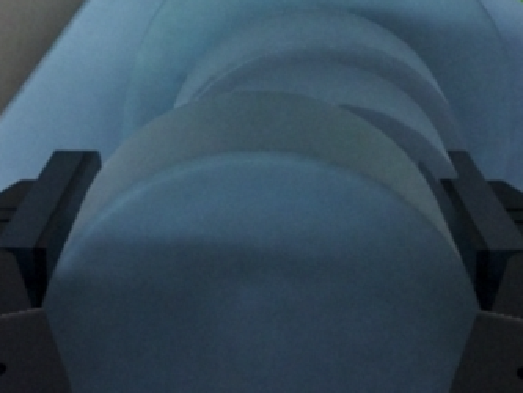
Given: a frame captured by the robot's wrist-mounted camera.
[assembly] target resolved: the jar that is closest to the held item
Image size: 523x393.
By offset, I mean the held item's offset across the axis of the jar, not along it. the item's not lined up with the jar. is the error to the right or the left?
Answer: to the left
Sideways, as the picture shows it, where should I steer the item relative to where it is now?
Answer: Further right
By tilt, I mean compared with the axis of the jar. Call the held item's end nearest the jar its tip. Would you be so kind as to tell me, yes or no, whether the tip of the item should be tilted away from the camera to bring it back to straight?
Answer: No
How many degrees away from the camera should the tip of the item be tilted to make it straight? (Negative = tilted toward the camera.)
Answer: -2°
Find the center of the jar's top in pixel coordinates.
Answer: (323, 242)
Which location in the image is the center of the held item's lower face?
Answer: (259, 270)
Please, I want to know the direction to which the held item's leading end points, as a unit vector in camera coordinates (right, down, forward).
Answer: [0.04, -0.23, 0.97]
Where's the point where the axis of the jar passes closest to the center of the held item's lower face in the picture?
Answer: (327, 268)
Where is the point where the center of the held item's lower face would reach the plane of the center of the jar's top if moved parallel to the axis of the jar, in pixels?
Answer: (258, 243)
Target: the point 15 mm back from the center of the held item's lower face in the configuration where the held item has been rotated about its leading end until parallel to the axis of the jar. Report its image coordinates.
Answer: (260, 332)
